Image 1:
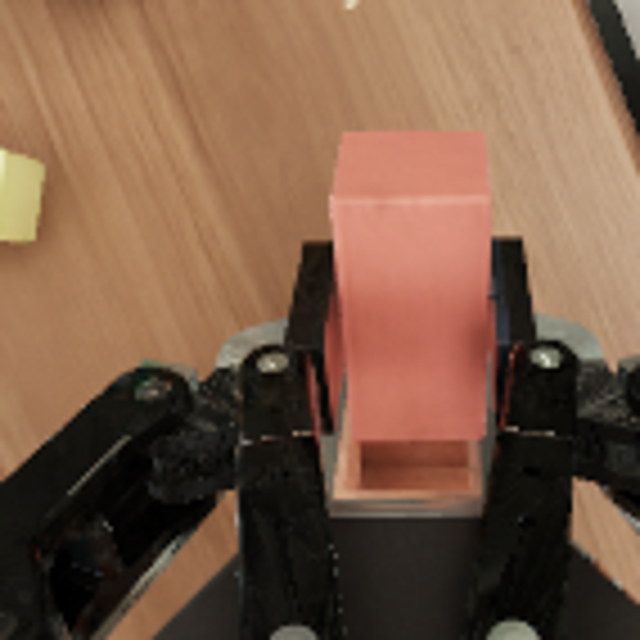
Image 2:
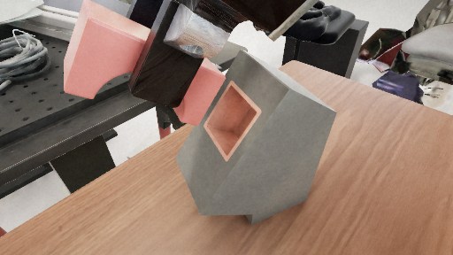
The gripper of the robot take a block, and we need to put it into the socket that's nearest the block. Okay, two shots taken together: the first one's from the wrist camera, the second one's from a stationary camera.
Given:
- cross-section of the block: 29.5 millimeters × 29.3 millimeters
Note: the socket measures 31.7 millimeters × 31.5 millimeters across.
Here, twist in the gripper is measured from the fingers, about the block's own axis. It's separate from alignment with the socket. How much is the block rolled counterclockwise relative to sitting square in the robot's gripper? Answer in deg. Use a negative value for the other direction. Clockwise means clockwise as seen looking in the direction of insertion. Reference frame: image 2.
0

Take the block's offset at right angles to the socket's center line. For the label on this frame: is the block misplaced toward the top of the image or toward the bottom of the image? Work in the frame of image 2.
Top

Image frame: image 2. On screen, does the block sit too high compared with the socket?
Yes

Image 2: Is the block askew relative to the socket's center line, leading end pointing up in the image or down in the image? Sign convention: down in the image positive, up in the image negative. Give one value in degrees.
0
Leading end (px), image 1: (418, 398)
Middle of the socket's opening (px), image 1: (409, 445)
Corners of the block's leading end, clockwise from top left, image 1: (359, 359), (478, 357), (484, 442), (351, 444)
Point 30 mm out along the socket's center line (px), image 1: (405, 354)
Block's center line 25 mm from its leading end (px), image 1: (416, 310)
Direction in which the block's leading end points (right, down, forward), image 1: [-0.01, 0.79, 0.62]
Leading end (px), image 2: (201, 89)
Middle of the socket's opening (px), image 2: (229, 119)
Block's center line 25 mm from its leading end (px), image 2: (157, 73)
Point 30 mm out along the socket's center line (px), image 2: (186, 106)
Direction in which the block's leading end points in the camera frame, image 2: [0.75, 0.20, 0.64]
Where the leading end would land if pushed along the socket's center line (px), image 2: (235, 102)
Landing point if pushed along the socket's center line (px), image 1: (421, 474)

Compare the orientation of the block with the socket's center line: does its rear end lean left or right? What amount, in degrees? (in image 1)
0°

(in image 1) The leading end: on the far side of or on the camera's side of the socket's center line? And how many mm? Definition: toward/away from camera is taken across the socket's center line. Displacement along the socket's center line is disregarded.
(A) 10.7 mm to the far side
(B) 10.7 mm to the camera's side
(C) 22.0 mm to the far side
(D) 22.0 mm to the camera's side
B

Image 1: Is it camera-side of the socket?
Yes.
